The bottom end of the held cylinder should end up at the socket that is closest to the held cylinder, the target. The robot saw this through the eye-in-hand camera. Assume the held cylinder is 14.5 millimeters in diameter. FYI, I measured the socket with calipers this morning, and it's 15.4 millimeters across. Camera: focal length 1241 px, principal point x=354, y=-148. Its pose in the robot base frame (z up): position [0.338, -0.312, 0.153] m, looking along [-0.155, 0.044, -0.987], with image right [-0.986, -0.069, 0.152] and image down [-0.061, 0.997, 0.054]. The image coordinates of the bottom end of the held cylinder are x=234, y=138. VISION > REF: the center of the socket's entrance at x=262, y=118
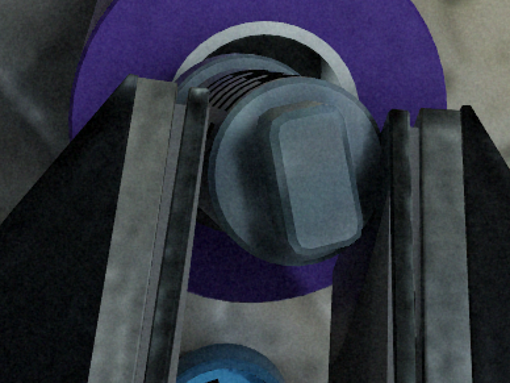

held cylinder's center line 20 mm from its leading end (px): x=282, y=161
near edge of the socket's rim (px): x=242, y=37
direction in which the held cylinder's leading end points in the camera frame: [-0.26, 0.13, 0.96]
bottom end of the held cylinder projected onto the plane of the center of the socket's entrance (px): x=231, y=125
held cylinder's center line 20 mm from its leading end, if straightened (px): x=250, y=217
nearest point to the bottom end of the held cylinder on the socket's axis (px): x=266, y=131
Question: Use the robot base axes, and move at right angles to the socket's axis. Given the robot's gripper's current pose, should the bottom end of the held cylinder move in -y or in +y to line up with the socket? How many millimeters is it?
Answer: 0.7 mm -y
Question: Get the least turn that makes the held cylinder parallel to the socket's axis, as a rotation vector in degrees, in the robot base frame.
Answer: [-11, 6, 0]
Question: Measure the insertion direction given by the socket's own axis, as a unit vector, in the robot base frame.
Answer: [0.00, 0.00, -1.00]
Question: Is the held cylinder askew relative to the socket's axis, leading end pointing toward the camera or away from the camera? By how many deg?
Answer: 9.0 degrees away
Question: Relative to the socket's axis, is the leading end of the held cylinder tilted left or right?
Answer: left
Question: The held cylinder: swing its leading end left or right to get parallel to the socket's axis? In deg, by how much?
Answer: 9.0 degrees right
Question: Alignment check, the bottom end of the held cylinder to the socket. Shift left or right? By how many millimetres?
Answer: 2.8 mm right
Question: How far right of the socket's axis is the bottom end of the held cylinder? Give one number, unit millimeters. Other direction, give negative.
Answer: -2.8
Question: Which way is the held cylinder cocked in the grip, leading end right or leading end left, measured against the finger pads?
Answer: left
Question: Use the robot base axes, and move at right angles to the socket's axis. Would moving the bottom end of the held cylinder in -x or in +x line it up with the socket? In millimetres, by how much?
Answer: 2.7 mm -x
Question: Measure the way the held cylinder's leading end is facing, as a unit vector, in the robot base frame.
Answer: [0.10, 0.19, -0.98]
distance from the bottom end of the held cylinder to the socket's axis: 2.8 mm
